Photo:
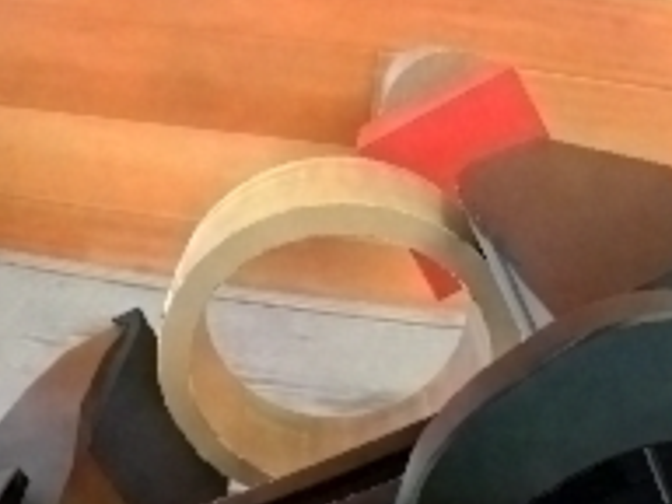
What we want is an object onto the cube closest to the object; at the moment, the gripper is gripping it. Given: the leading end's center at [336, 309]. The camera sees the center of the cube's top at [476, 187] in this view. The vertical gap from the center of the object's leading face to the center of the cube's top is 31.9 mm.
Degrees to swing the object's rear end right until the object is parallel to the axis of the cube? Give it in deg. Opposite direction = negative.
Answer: -4.8
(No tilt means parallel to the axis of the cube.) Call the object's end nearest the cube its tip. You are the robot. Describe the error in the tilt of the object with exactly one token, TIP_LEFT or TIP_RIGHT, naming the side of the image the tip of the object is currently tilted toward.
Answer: TIP_LEFT
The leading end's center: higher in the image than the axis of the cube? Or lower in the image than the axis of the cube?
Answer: Lower
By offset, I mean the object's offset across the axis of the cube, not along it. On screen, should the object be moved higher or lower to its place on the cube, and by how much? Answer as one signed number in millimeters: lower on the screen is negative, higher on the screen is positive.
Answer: +9.7 mm
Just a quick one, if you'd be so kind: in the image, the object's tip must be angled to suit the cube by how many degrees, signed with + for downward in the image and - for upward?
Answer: +9.3°
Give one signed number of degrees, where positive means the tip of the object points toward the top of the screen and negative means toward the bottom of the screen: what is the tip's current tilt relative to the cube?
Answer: 9.3
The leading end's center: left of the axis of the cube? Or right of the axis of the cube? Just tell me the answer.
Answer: Left
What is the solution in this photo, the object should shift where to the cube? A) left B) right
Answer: B
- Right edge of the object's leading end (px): [495, 303]
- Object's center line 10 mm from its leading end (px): [339, 350]
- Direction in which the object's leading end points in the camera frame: [-0.07, -0.32, 0.95]
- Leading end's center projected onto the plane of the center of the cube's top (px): [347, 245]
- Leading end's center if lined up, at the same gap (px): [504, 235]
